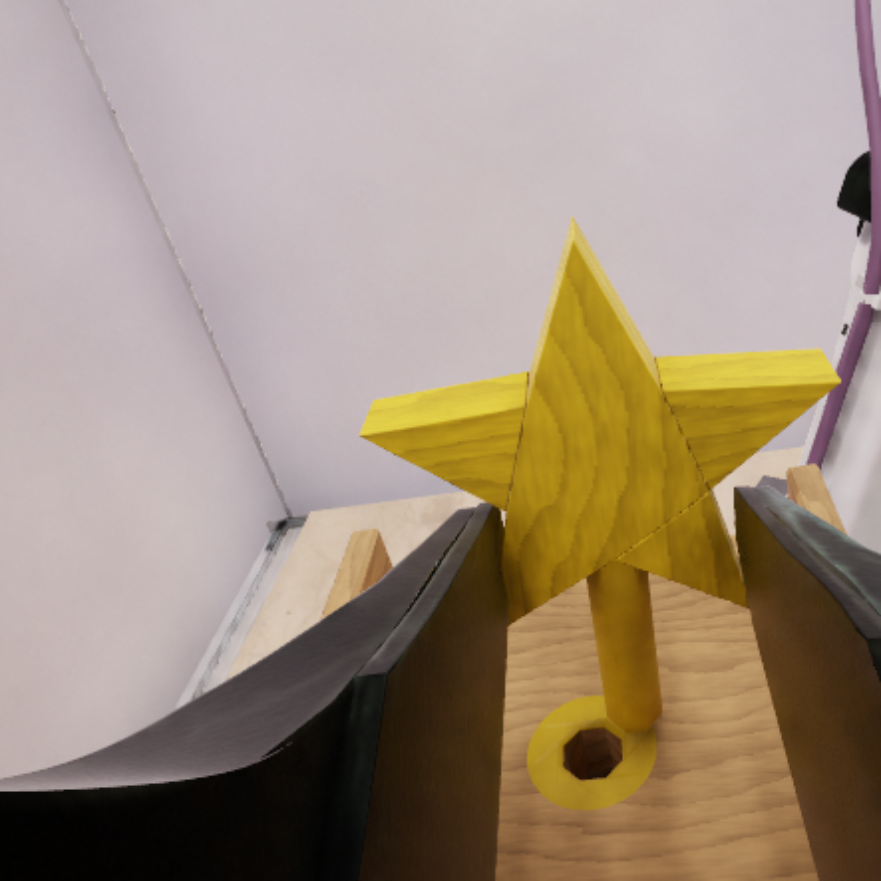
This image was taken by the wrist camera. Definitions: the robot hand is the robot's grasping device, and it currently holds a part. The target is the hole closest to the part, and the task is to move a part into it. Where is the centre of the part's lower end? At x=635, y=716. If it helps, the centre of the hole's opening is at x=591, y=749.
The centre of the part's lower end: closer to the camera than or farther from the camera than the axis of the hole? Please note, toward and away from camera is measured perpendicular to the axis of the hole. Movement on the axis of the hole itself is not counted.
Farther
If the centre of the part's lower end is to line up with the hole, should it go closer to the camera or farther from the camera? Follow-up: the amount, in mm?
Closer, 2.2 mm
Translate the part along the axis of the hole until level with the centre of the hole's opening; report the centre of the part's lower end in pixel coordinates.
x=637, y=726
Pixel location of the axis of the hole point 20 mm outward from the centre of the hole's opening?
x=570, y=672
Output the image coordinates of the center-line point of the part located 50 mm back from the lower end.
x=606, y=491
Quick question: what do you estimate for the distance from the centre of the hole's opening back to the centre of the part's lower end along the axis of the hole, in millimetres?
2.9 mm
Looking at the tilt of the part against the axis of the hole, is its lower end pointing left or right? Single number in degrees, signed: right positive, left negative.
-4
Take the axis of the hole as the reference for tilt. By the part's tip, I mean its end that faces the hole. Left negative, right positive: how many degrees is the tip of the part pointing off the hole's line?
-4°
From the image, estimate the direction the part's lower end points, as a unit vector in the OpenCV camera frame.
[0.14, 0.88, 0.46]
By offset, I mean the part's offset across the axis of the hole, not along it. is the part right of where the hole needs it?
yes
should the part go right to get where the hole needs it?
no
